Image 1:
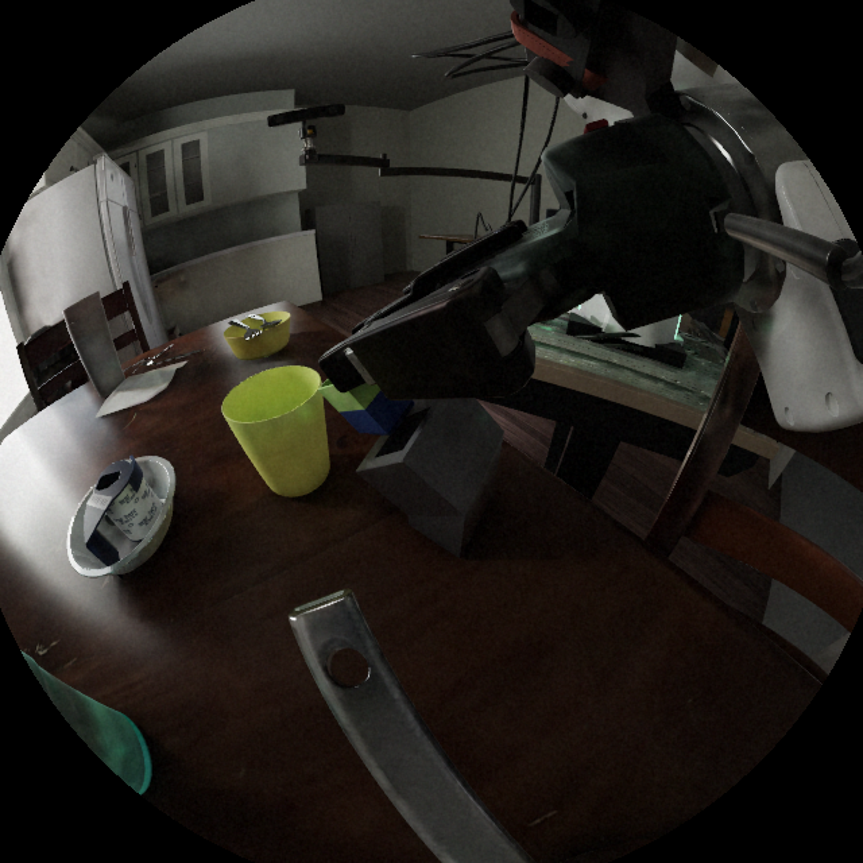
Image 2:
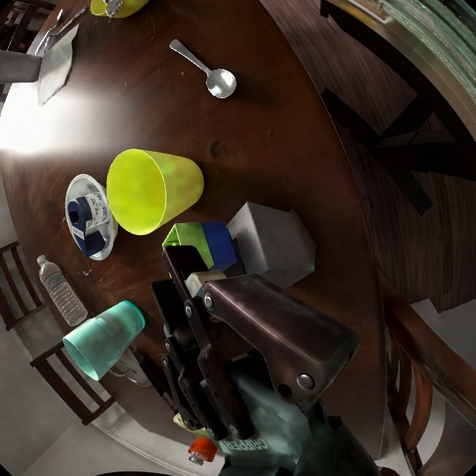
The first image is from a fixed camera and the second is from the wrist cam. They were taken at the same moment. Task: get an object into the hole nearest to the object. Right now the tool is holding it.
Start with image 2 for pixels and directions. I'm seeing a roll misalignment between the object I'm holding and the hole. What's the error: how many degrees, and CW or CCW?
5.4° CW
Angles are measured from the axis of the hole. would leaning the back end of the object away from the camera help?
yes
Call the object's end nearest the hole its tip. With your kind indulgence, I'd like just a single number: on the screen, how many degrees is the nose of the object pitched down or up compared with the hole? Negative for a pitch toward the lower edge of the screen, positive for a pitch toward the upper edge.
+10.9°
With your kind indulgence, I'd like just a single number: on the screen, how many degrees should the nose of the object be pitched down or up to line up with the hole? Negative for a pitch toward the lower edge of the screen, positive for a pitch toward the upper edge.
-10.9°
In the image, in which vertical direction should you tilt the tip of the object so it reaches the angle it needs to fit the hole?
Down
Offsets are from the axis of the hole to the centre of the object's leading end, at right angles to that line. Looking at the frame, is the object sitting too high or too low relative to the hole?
Too high
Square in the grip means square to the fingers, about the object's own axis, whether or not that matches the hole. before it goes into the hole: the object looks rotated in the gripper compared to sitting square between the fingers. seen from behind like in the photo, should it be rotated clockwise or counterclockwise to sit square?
counterclockwise
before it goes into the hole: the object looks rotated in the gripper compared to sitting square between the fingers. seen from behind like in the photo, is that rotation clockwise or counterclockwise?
clockwise
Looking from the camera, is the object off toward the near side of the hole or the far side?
Near side
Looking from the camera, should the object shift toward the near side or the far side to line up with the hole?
Far side
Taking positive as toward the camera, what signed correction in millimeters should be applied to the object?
-1.7 mm
